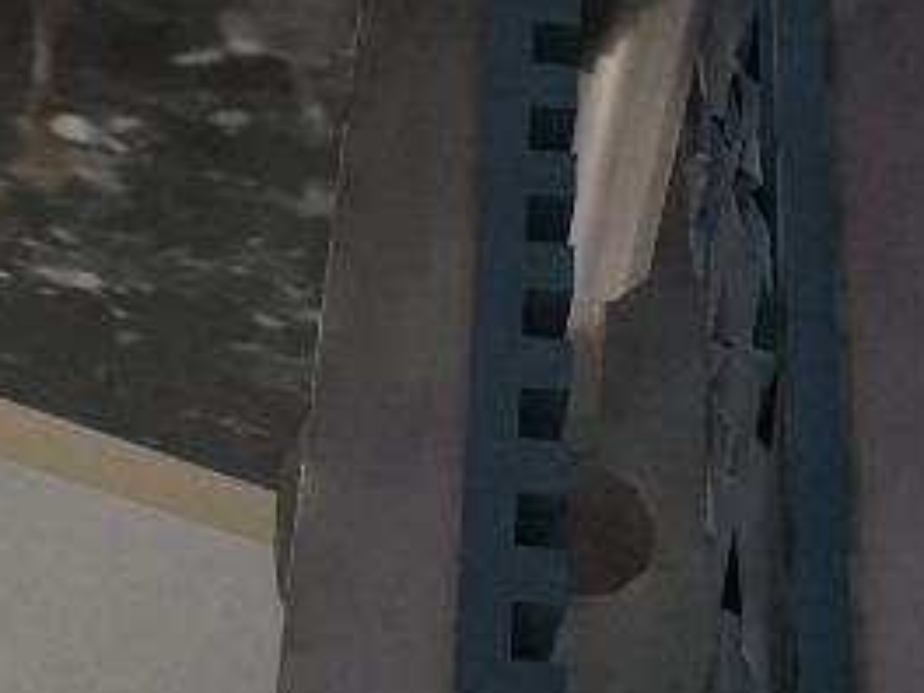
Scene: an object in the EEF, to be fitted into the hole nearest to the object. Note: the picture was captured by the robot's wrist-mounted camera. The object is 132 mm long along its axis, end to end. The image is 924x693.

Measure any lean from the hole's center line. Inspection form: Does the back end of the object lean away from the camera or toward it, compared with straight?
The back end leans 4° away from the camera.

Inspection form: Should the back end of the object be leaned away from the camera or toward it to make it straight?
The back end should be leaned 4° toward the camera.

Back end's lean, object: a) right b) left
b

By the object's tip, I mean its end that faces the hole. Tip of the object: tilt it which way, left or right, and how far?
2° to the left

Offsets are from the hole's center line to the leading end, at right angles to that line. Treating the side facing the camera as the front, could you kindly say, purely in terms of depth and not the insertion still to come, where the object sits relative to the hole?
Behind it

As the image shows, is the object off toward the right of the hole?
No
